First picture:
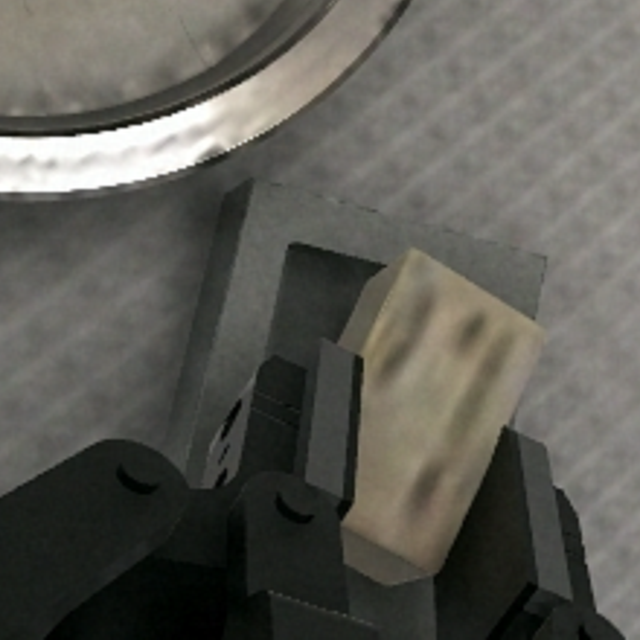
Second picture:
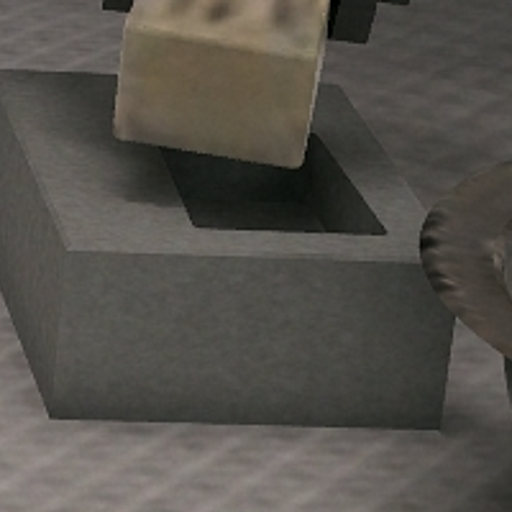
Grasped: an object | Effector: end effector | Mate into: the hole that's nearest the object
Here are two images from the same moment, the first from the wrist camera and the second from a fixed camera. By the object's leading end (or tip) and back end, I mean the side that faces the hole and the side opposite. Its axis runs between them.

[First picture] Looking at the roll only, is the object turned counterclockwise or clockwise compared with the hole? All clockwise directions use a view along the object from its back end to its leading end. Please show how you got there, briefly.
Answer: Across its leading end, its midline runs from (311, 389) to (451, 470)
Matched to the hole, that would run from (304, 413) to (457, 447)
So it's rolled about 17° clockwise
So: clockwise
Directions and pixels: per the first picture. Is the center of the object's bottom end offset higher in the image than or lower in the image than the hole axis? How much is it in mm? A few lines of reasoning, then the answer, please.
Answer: Leading end at (382, 430), hole at (337, 388)
Gap along the axis ≈ 12.5 mm
Pushed straight in, it lands at (359, 428)
Its miss has a component of 37.8 px down in the image
Scale that way ≈ 6.25 px/mm
Offset = 37.8 / 6.25 = 6.0 mm
So: 6.0 mm lower
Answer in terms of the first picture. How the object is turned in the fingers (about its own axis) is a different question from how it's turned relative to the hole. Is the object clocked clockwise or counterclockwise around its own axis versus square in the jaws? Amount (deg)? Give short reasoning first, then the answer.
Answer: Across its leading end, its midline runs from (311, 389) to (451, 470)
Square in the fingers, that would run from (308, 396) to (454, 464)
So it's rolled about 5° clockwise
So: 5° clockwise
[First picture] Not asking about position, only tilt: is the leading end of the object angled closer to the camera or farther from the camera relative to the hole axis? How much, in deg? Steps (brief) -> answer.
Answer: Leading end at (382, 430)
10 mm back along its center line: (407, 418)
If it were straight, that would be at (402, 433)
The difference has a component of 4.4 px farther from the camera
At about 6.45 px/mm, that's 4.4 / 6.45 = 0.7 mm
Its back end leans asin(0.7 / 10) = 4° that way, so its leading end points closer to the camera
So: 4° closer
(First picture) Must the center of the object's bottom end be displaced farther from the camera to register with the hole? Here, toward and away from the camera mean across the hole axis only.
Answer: no
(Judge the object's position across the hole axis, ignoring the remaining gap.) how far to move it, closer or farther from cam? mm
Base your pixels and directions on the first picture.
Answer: closer, 4.2 mm
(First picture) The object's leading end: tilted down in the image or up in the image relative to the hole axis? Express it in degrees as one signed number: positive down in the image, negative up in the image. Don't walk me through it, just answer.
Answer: +13
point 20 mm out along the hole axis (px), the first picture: (373, 389)
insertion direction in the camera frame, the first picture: [-0.38, 0.10, 0.92]
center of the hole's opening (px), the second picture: (260, 178)
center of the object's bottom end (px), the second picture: (227, 78)
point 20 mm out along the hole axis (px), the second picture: (277, 39)
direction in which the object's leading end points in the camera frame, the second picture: [-0.09, 0.82, 0.57]
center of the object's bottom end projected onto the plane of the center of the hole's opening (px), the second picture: (217, 164)
